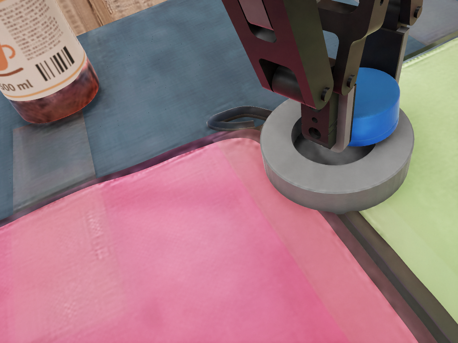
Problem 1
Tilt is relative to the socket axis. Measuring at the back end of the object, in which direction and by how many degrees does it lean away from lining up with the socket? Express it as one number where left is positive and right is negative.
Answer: +2°
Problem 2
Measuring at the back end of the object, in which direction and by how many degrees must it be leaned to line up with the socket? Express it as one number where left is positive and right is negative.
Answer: -2°
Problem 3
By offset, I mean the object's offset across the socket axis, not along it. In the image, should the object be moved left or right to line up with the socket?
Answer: Left
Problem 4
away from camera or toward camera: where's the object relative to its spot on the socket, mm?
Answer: away from camera, 7 mm
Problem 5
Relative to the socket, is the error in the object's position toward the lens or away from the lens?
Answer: Away from the lens
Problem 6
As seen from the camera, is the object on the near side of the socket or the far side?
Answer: far
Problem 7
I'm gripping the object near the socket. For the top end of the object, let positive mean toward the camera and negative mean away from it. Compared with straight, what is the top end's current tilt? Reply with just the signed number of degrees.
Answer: -2
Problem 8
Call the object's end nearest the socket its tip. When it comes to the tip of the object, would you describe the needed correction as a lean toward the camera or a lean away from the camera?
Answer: Away
